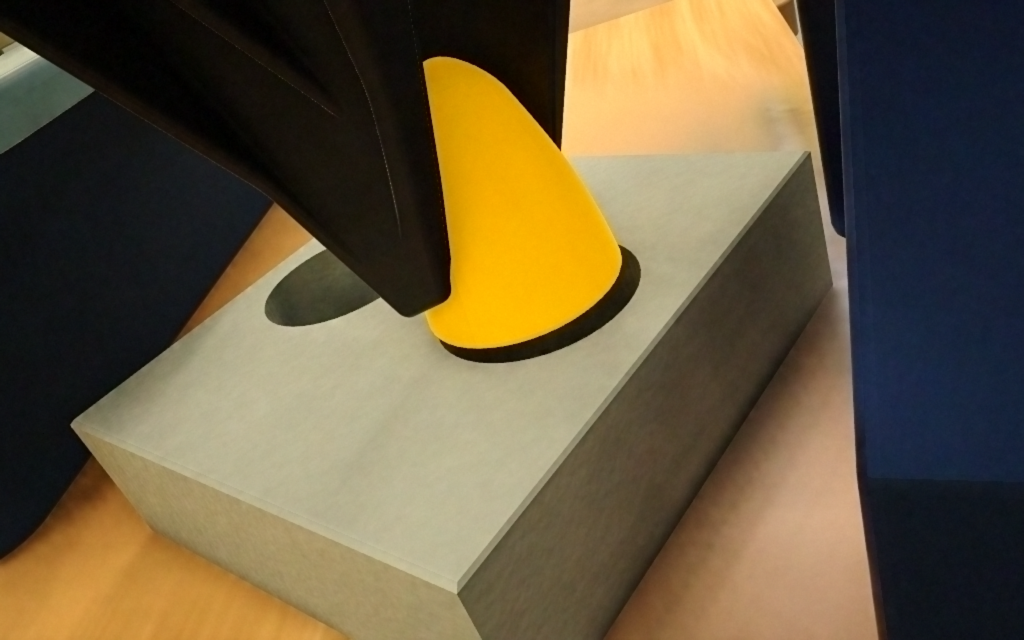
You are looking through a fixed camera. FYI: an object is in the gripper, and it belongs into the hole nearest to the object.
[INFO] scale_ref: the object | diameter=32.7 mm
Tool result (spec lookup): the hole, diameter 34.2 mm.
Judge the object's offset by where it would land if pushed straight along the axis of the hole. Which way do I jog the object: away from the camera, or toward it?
toward

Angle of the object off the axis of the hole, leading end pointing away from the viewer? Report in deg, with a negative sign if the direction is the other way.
-1.2

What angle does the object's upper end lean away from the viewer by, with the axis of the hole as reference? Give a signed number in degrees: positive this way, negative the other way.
1.2
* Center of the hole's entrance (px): (536, 296)
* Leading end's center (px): (524, 288)
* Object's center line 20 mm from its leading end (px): (480, 178)
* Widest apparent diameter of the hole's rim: 214 px
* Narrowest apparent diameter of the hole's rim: 105 px
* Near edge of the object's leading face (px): (542, 337)
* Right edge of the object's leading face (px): (619, 251)
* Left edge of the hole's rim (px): (437, 334)
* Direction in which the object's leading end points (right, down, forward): [0.34, 0.81, 0.48]
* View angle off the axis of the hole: 60.8°
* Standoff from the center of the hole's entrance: 2 mm
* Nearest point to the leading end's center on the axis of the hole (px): (533, 288)
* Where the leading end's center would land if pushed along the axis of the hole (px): (527, 296)
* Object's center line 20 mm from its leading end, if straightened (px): (482, 179)
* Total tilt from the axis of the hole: 1.4°
